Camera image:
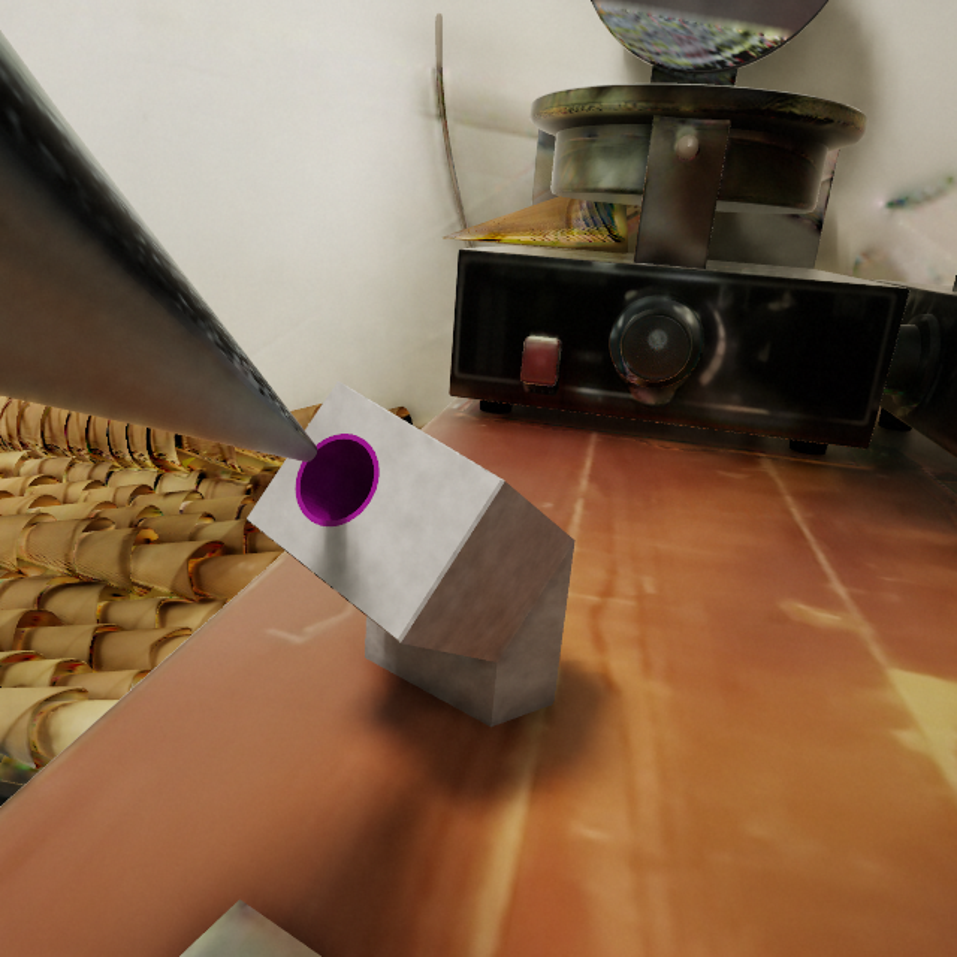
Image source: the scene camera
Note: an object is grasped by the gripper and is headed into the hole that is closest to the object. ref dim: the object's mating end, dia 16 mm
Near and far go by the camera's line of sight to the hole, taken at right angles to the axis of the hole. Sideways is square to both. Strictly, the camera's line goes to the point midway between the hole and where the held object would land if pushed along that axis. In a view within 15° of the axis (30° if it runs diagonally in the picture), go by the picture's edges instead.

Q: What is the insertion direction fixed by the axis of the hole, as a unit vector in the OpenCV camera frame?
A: [0.37, 0.29, 0.88]
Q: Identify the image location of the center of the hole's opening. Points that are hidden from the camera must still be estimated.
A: (336, 479)
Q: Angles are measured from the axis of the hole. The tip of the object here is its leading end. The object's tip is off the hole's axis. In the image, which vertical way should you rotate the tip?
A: Up
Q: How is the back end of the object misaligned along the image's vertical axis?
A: Tilted up
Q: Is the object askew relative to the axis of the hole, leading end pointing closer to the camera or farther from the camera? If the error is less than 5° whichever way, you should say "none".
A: none
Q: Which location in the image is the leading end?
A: (313, 455)
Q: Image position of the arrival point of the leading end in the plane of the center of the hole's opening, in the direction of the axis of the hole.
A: (338, 469)
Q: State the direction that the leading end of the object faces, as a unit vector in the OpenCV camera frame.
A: [0.35, 0.32, 0.88]
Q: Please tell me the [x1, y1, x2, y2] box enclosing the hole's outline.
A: [300, 439, 374, 520]
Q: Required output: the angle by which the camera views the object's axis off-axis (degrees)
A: 39.0
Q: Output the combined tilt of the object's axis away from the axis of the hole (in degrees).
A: 2.0
